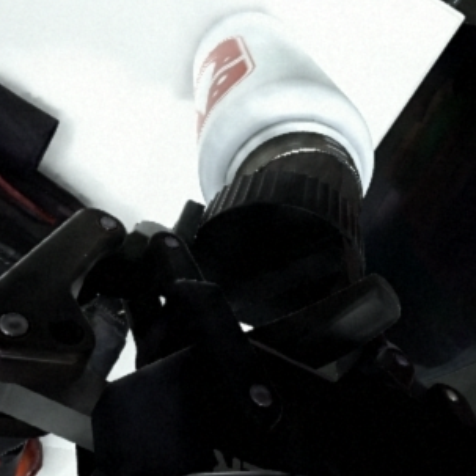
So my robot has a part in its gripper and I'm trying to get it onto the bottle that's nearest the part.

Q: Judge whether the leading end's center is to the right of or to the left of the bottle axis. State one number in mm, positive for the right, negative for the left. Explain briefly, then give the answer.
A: Leading end at [279, 239], bottle at [300, 208]
Gap along the axis ≈ 15.7 mm
Pushed straight on, it lands at [274, 220]
Its miss has a component of 28.4 px to the left
Scale that way ≈ 2.23 px/mm
Offset = 28.4 / 2.23 = 12.7 mm
=> -12.7
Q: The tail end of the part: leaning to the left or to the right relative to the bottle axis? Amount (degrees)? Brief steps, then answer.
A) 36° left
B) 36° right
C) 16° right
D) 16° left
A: Leading end at [279, 239]
50 mm back along its center line: [263, 329]
If it were straight, that would be at [303, 322]
The difference has a component of 40.3 px to the left
At about 2.9 px/mm, that's 40.3 / 2.9 = 13.9 mm
Its tail end leans asin(13.9 / 50) = 16° that way, so its leading end points to the right
=> D
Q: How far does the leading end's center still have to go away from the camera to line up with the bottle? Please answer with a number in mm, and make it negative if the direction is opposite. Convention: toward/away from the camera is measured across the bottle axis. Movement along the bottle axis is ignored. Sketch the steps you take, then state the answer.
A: Leading end at [279, 239], bottle at [300, 208]
Gap along the axis ≈ 15.7 mm
Pushed straight on, it lands at [274, 220]
Its miss has a component of 1.9 px further from the camera
Scale that way ≈ 1.84 px/mm
Offset = 1.9 / 1.84 = 1.0 mm
=> -1.0
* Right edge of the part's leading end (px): [361, 226]
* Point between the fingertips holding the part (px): [270, 255]
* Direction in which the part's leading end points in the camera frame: [0.19, -0.68, 0.71]
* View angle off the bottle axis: 33°
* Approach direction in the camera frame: [-0.08, -0.63, 0.78]
